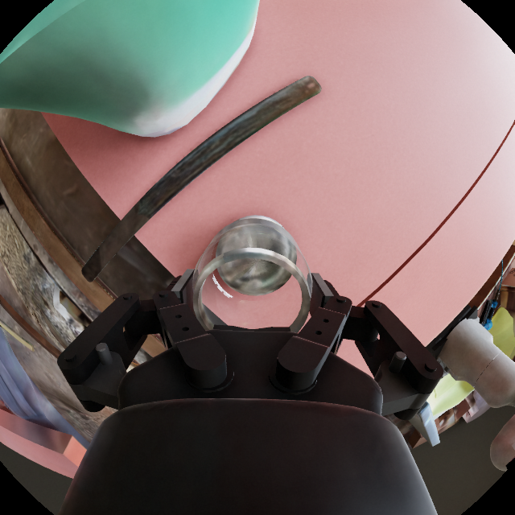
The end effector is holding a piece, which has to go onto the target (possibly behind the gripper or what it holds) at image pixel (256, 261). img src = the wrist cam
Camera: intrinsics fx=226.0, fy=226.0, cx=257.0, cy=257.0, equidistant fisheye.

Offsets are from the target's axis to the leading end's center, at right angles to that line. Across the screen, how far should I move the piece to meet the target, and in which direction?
3 mm to the right
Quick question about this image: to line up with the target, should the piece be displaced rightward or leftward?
It should be displaced rightward.
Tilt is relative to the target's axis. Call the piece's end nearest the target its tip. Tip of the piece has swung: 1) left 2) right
2
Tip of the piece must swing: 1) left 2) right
1
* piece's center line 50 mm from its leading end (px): [251, 296]
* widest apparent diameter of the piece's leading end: 89 px
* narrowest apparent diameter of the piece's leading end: 82 px
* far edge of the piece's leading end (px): [260, 302]
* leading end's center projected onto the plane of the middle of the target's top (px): [253, 261]
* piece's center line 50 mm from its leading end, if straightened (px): [257, 294]
